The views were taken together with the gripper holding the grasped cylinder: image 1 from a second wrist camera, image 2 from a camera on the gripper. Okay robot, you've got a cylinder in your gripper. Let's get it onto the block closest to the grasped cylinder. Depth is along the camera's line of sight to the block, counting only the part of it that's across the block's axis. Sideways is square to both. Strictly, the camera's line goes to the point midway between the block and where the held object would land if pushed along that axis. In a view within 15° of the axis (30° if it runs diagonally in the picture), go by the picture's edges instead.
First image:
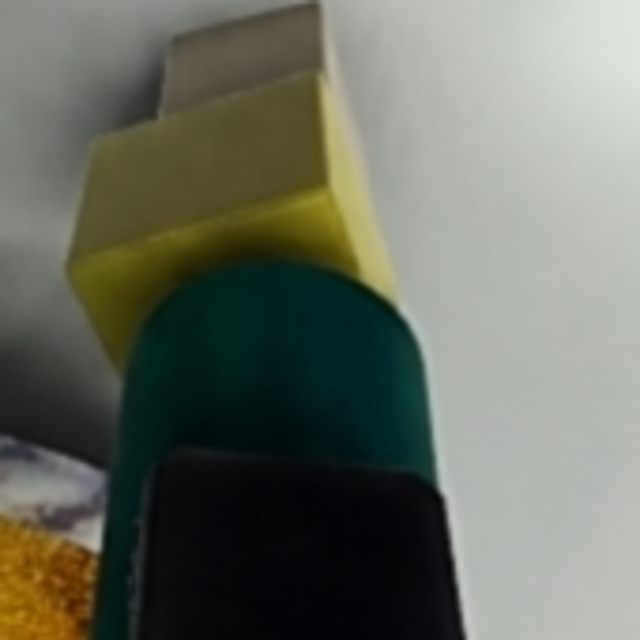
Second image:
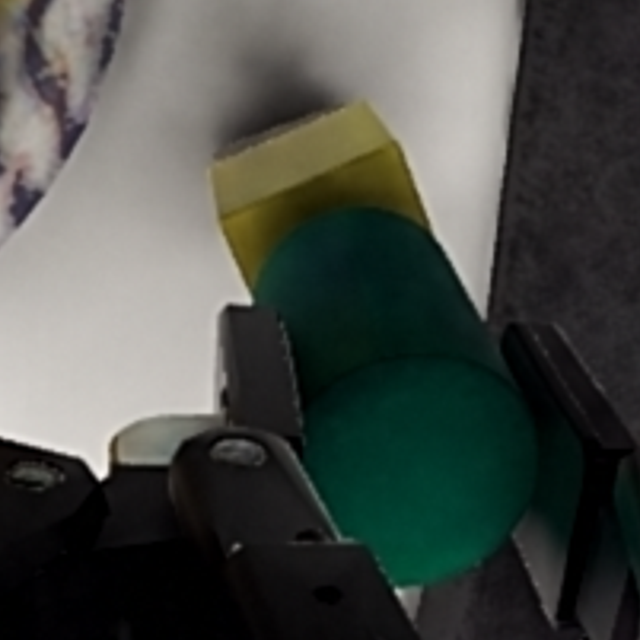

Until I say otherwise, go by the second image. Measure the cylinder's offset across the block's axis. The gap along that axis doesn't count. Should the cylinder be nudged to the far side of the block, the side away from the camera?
No
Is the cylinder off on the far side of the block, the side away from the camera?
Yes
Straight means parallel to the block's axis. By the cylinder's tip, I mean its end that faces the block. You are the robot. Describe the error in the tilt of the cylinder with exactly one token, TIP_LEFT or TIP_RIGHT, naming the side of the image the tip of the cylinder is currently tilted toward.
TIP_RIGHT
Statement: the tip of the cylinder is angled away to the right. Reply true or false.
true
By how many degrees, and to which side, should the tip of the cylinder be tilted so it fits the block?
4° to the left
